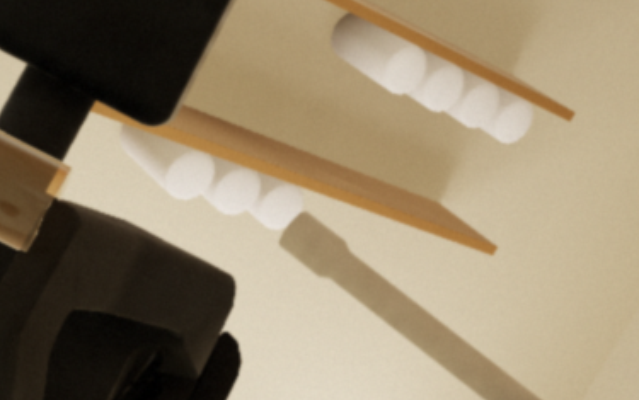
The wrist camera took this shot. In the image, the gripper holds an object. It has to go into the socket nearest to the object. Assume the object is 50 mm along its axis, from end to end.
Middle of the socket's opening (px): (47, 210)
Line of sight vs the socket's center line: 83 degrees
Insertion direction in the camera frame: [-0.91, -0.41, -0.11]
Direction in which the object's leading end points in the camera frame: [-0.77, -0.60, 0.22]
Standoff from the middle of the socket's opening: 21.4 mm
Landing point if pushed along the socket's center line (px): (80, 131)
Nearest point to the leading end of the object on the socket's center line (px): (256, 303)

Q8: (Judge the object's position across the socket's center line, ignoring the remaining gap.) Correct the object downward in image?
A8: Yes

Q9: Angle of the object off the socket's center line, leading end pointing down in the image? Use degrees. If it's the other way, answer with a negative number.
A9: -13

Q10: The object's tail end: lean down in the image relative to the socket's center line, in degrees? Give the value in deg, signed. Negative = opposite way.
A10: 13

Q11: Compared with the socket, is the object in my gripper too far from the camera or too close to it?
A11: It's too close to the camera.

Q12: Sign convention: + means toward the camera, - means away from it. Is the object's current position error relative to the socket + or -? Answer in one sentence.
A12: The error is +.

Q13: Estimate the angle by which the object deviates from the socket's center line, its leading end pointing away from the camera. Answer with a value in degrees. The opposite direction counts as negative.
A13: 19

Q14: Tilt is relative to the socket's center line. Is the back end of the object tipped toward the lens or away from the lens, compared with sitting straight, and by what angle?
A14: Toward the lens, 19°
